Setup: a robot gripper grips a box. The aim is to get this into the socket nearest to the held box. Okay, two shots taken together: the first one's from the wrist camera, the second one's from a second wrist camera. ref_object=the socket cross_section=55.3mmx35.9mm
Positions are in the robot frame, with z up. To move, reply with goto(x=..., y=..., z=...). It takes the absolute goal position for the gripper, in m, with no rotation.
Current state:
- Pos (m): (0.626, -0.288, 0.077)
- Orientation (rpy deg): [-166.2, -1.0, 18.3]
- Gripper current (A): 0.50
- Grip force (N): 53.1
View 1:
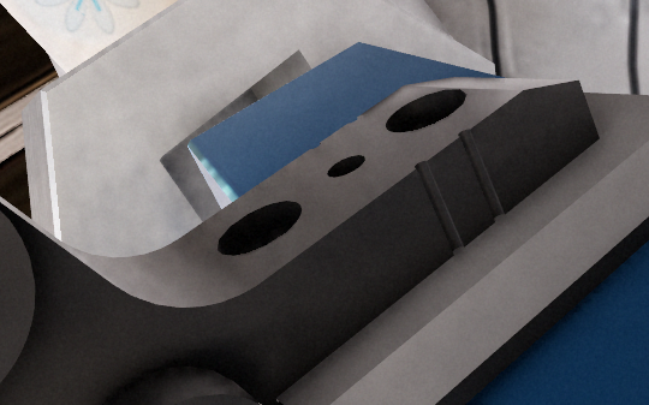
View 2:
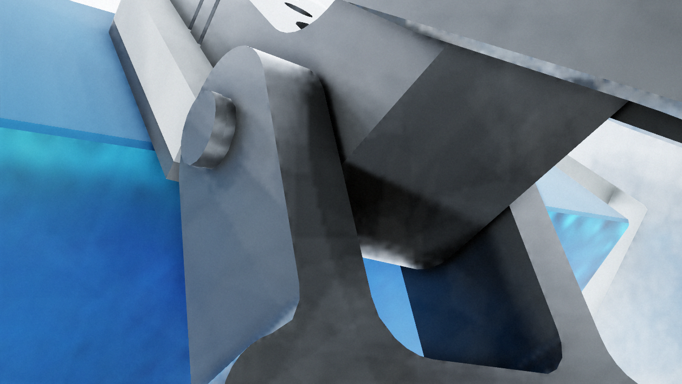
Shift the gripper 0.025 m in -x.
goto(x=0.601, y=-0.288, z=0.077)
